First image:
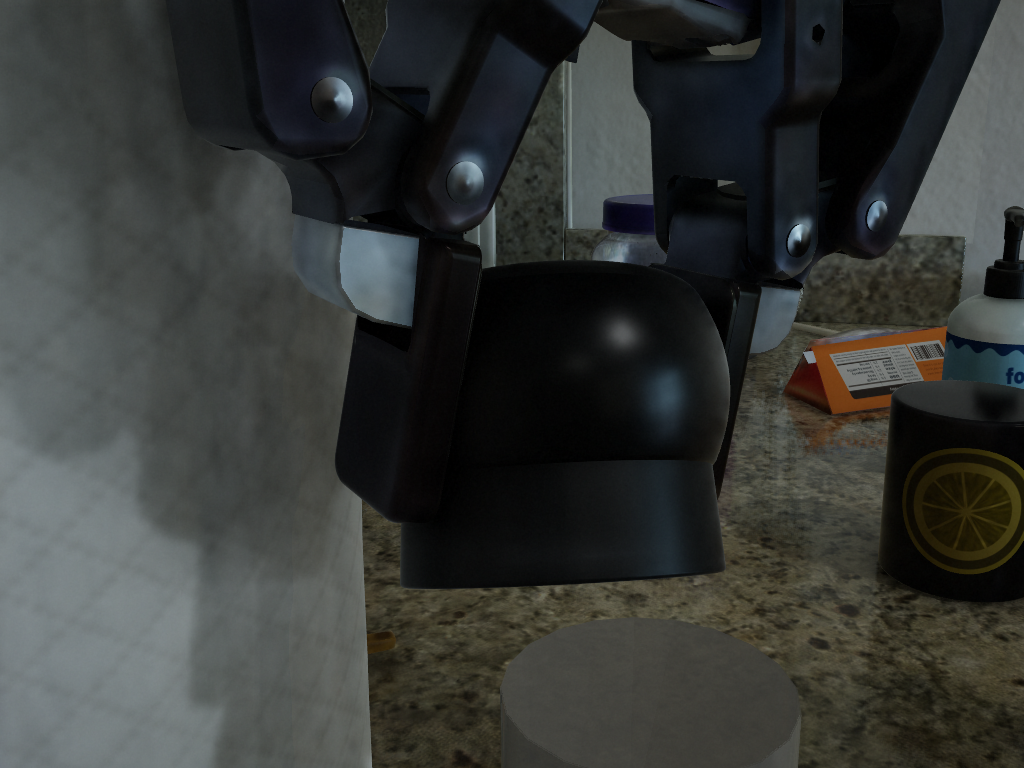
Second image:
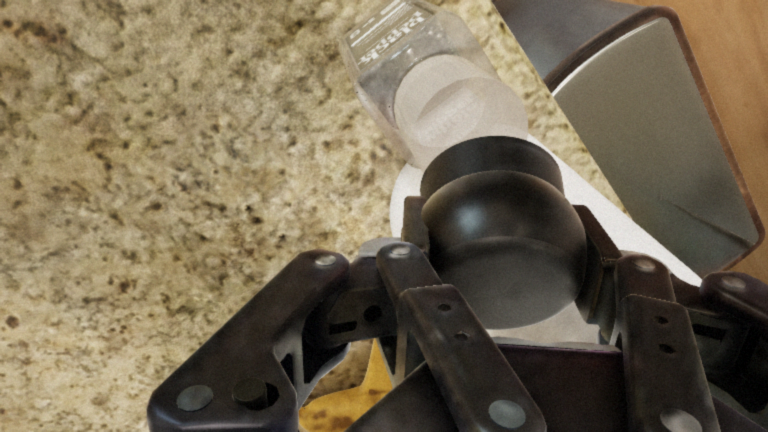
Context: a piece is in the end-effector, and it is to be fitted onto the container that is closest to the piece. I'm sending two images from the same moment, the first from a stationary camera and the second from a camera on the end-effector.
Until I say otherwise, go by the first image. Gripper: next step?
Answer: Tilt the piece's back end 4 degrees right and 24 degrees to the near side, pivoting on its leading end. Shift the piece 13 mm right and 9 mm to the near side. Then slide it straight on.
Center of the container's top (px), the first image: (648, 687)
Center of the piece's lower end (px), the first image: (562, 578)
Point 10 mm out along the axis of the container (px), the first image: (650, 624)
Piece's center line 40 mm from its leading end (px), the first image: (546, 314)
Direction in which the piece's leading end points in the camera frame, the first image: [0.05, 0.99, -0.16]
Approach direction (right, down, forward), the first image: [0.01, 0.97, 0.26]
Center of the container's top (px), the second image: (471, 137)
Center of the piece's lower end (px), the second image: (489, 189)
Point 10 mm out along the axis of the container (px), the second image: (479, 146)
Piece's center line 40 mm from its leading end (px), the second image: (498, 286)
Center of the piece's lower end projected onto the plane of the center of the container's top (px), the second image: (478, 175)
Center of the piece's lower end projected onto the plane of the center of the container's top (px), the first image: (562, 653)
